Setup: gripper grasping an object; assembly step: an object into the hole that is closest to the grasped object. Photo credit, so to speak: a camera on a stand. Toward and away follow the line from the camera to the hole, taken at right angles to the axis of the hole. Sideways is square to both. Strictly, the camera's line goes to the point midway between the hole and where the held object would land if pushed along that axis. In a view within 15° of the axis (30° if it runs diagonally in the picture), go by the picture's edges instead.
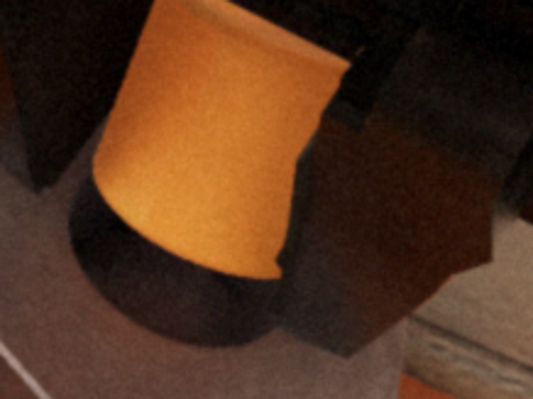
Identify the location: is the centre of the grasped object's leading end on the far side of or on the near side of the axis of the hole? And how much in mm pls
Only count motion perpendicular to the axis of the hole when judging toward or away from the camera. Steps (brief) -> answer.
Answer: Leading end at (203, 210), hole at (183, 245)
Gap along the axis ≈ 6.1 mm
Pushed straight in, it lands at (185, 243)
Its miss has a component of 2.4 px to the far side
Scale that way ≈ 6.2 px/mm
Offset = 2.4 / 6.2 = 0.4 mm
=> far side, 0.4 mm
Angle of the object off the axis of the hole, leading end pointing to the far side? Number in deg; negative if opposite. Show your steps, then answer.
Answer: If it were straight, the object would be seen about 46° from end-on
It's seen about 64° from end-on
Its rear end leans 64 - 46 = 18° to the far side, so its leading end points to the near side
=> -18
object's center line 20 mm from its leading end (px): (270, 55)
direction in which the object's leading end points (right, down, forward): [-0.31, 0.86, 0.40]
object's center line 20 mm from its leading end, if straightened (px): (269, 87)
